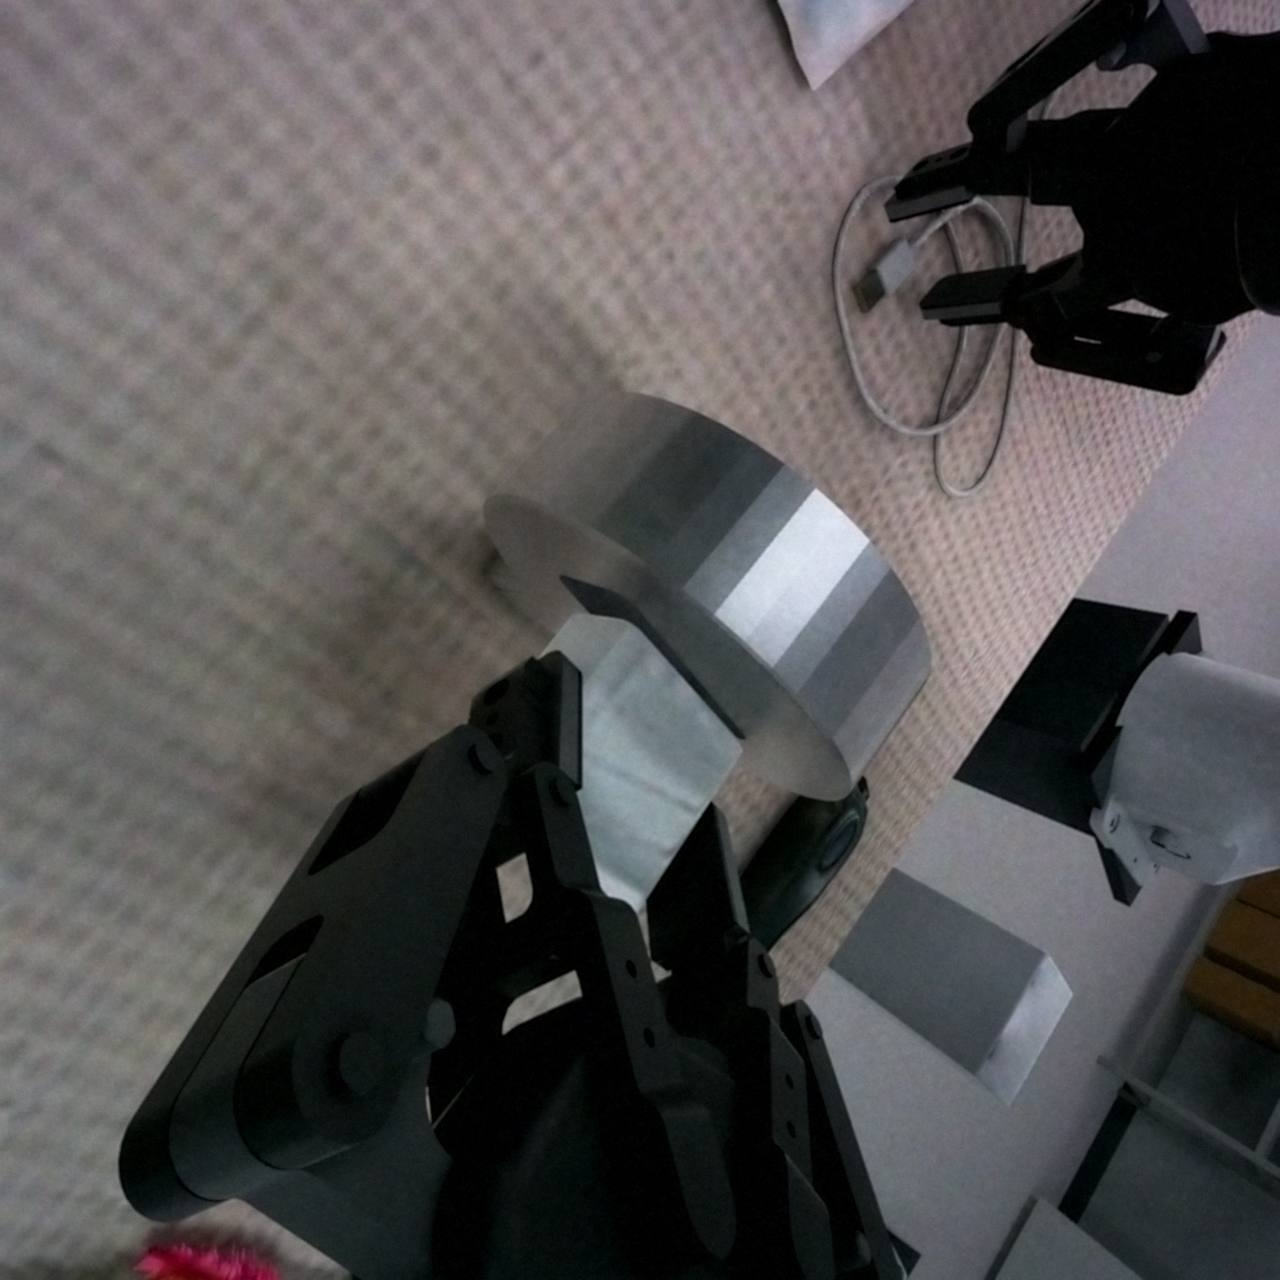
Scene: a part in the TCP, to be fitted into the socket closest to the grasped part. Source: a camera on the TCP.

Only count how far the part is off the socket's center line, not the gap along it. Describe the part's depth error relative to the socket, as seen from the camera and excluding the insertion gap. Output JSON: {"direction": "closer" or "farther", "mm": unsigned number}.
{"direction": "farther", "mm": 3}

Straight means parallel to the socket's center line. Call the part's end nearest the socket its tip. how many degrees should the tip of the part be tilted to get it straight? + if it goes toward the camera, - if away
+4.9°

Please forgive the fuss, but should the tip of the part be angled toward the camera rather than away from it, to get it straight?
Yes

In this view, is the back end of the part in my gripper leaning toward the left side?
No

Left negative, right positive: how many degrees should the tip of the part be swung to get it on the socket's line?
2.8°

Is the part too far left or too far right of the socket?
right

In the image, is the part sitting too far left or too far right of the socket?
Right
